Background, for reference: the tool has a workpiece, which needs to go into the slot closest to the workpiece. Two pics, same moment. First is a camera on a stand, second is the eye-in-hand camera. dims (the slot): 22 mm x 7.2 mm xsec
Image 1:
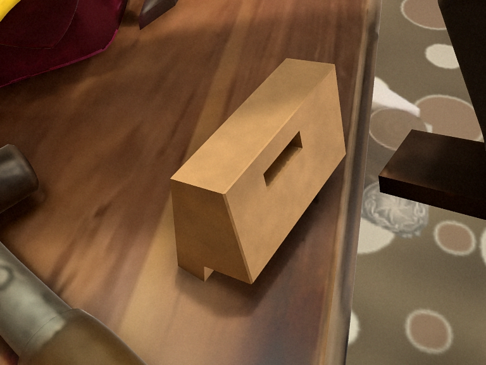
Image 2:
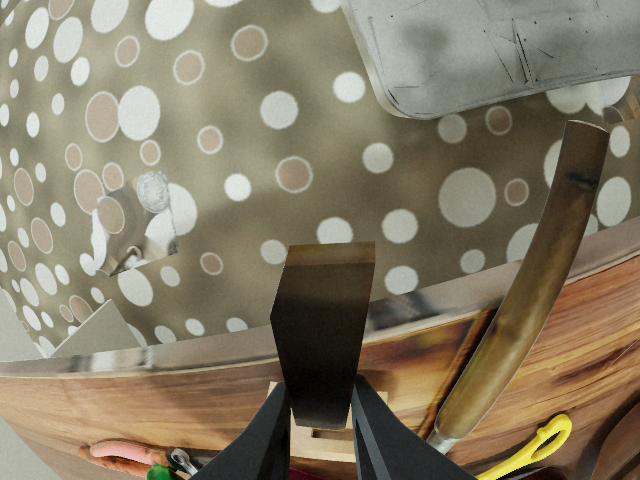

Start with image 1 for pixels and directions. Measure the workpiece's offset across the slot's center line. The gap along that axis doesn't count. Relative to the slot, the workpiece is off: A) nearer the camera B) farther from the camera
A
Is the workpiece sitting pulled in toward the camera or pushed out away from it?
Pulled in toward the camera, 1.0 mm.
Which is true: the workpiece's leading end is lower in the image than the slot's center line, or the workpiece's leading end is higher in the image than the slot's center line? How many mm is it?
Higher, 7.2 mm
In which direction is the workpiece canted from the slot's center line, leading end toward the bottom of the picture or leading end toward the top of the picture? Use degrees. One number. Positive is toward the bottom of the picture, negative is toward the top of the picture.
-1
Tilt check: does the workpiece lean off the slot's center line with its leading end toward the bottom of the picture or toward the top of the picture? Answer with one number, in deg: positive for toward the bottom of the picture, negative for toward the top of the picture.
-1
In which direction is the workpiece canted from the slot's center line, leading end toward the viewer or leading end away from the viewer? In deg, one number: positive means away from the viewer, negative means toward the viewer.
1
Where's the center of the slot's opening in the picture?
[283, 160]
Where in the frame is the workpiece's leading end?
[395, 159]
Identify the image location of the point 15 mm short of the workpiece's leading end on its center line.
[450, 172]
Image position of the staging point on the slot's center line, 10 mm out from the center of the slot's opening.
[312, 167]
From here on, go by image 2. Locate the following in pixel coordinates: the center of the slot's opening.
[332, 433]
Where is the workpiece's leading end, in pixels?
[321, 422]
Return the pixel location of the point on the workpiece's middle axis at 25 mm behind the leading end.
[320, 401]
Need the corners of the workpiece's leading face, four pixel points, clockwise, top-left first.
[297, 413], [345, 418], [344, 430], [296, 426]
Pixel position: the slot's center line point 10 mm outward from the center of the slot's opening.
[332, 427]
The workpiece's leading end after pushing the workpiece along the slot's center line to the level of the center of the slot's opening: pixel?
[322, 442]
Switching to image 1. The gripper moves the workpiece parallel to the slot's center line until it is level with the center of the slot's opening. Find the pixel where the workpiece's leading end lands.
[287, 137]
